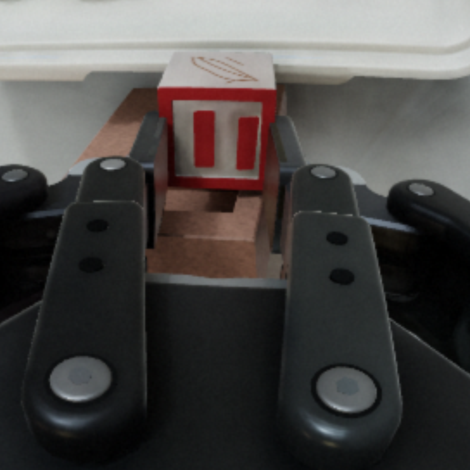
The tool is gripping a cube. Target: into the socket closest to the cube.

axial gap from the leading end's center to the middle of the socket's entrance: 3.7 mm
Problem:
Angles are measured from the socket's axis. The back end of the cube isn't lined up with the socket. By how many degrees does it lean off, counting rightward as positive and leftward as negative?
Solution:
+6°
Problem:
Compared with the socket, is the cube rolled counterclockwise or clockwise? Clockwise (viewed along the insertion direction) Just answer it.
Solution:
counterclockwise
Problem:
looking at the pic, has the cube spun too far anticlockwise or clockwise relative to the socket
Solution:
anticlockwise
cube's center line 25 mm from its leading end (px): (219, 84)
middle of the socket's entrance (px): (186, 175)
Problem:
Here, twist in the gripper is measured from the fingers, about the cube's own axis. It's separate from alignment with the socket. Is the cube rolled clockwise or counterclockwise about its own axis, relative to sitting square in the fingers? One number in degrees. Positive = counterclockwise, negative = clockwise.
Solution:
-3
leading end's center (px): (219, 162)
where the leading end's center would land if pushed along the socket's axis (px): (221, 172)
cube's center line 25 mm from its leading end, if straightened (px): (210, 85)
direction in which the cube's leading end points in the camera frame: [0.04, 0.85, 0.53]
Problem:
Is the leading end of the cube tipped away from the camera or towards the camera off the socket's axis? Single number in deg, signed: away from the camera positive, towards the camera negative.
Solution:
-1
